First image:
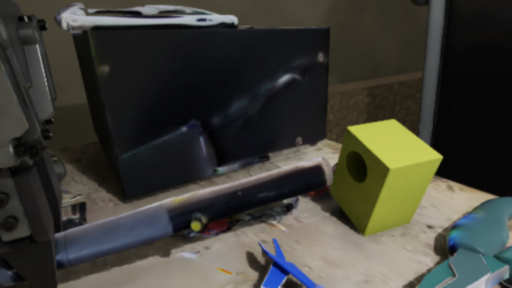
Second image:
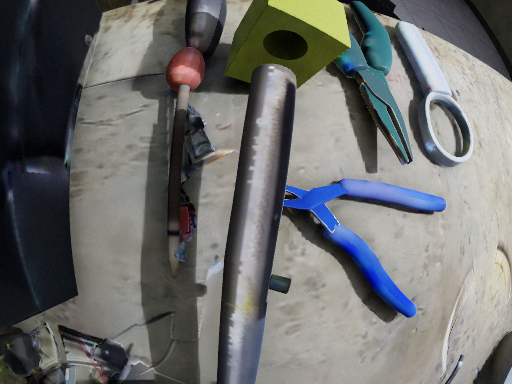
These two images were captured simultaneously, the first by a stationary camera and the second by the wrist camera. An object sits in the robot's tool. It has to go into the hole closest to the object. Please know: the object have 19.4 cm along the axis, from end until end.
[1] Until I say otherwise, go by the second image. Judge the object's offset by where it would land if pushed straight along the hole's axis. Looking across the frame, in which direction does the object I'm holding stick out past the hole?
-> To the left.
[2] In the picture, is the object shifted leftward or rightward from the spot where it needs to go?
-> It's shifted leftward.
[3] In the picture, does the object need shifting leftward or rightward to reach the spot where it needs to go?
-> It needs shifting rightward.
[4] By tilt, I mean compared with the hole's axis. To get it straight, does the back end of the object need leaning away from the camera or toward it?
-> Toward the camera
